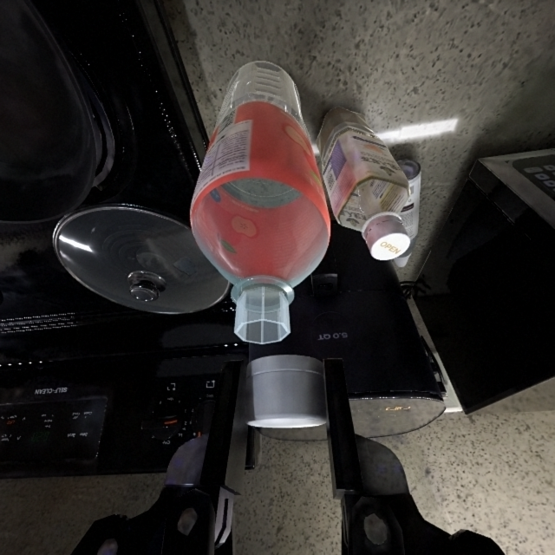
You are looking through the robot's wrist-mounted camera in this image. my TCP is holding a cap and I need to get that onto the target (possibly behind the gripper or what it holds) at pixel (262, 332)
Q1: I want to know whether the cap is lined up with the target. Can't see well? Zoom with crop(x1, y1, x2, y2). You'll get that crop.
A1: crop(190, 280, 360, 450)
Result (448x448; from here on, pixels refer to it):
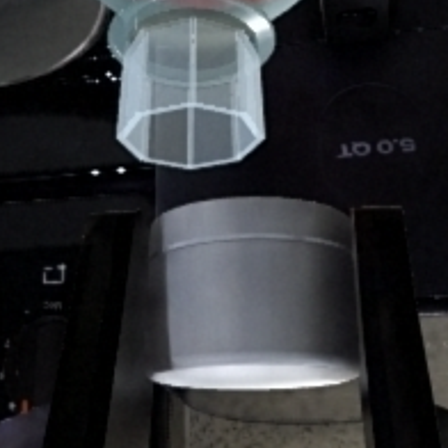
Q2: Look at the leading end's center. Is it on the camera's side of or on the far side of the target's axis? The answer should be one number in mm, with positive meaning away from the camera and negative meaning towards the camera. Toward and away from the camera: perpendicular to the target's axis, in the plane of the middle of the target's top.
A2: -3.9
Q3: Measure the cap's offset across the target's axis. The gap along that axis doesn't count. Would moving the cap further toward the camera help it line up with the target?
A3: No
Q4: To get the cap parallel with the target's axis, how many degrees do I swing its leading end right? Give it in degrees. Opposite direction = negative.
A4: -1
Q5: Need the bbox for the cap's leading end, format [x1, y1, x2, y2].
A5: [150, 194, 353, 254]
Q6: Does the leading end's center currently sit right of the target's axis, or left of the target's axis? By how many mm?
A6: right, 9.7 mm
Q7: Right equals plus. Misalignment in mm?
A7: 9.7 mm
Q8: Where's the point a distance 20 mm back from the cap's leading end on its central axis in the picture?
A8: [256, 377]
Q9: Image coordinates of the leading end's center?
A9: [251, 228]
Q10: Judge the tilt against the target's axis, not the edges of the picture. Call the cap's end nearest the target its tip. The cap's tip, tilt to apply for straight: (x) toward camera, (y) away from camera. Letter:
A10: y
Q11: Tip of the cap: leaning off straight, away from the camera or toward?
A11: Toward
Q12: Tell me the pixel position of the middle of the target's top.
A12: [191, 138]
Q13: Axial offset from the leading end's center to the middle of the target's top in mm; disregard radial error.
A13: 17.3 mm
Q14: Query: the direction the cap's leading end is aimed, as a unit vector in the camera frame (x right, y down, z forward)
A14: [-0.01, -0.81, 0.59]
